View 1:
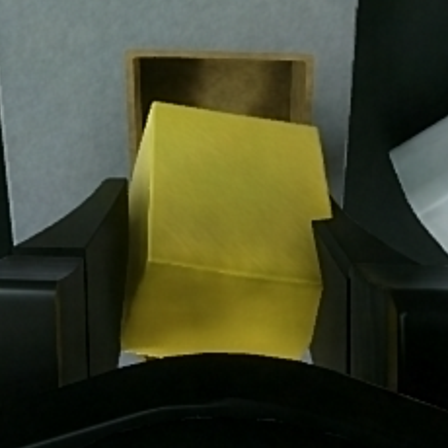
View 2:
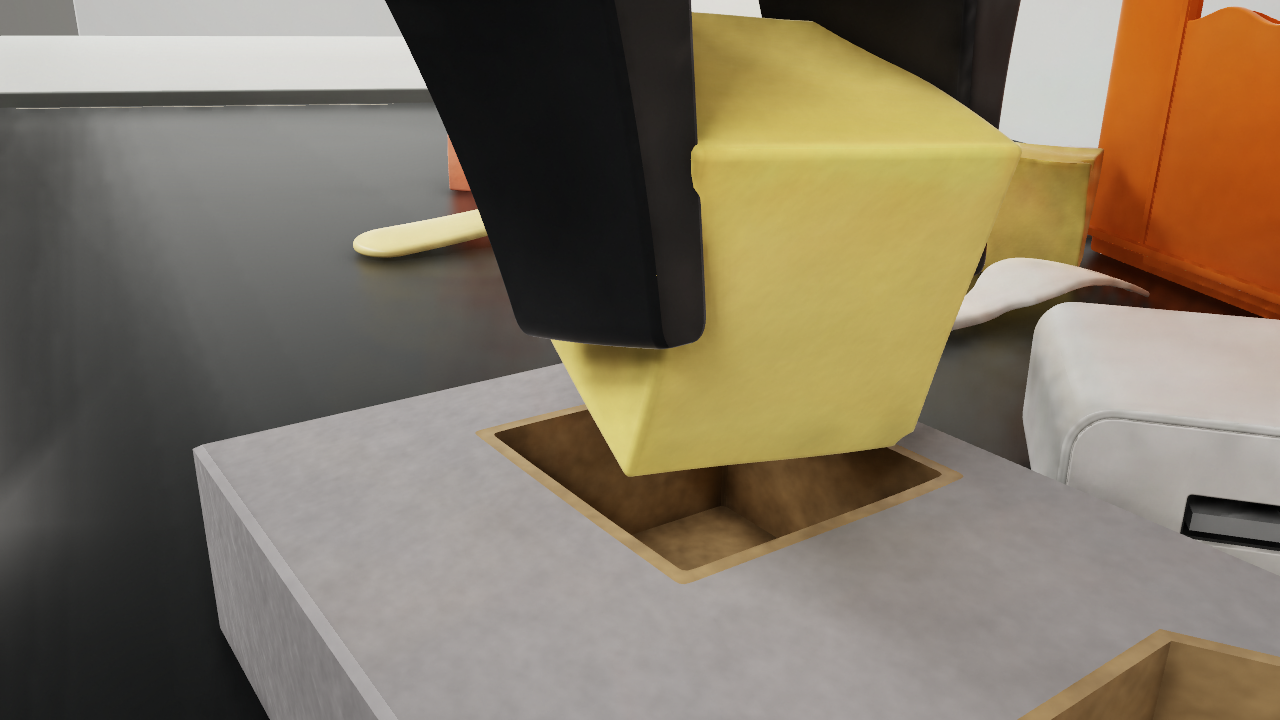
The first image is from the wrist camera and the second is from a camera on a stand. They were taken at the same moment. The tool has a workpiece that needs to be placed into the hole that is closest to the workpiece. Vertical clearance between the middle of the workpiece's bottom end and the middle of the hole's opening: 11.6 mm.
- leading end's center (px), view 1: (217, 163)
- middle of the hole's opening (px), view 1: (218, 133)
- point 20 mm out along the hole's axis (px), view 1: (223, 189)
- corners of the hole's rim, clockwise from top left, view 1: (132, 56), (307, 57), (300, 205), (137, 202)
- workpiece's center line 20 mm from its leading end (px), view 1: (220, 249)
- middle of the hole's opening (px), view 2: (710, 453)
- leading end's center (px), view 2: (707, 364)
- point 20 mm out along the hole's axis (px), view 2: (717, 293)
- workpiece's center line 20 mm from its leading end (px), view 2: (750, 211)
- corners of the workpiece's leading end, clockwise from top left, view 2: (521, 289), (766, 278), (910, 446), (624, 485)
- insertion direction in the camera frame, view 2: [-0.01, 0.94, 0.35]
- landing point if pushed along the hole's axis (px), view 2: (703, 454)
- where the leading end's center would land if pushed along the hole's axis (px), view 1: (214, 132)
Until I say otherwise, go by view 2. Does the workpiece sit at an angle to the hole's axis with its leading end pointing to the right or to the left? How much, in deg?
11 degrees left
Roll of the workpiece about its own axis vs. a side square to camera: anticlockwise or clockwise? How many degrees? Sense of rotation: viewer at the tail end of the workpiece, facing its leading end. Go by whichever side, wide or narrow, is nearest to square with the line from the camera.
34 degrees anticlockwise
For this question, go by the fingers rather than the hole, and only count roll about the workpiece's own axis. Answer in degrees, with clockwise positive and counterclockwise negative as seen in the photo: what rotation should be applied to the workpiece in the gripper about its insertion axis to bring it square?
-13°
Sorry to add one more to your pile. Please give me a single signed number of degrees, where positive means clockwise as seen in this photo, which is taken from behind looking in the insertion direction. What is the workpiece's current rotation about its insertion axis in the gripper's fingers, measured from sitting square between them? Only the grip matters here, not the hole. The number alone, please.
13
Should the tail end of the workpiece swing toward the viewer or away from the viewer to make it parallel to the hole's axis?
away
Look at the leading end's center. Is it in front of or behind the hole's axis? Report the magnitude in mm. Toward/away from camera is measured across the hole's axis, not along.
0.5 mm in front
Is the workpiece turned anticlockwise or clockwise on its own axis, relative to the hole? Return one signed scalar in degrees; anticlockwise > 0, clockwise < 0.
-12
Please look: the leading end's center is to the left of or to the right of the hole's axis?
left
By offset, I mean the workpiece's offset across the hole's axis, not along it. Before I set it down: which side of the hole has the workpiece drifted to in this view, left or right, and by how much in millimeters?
Left, 0.8 millimeters
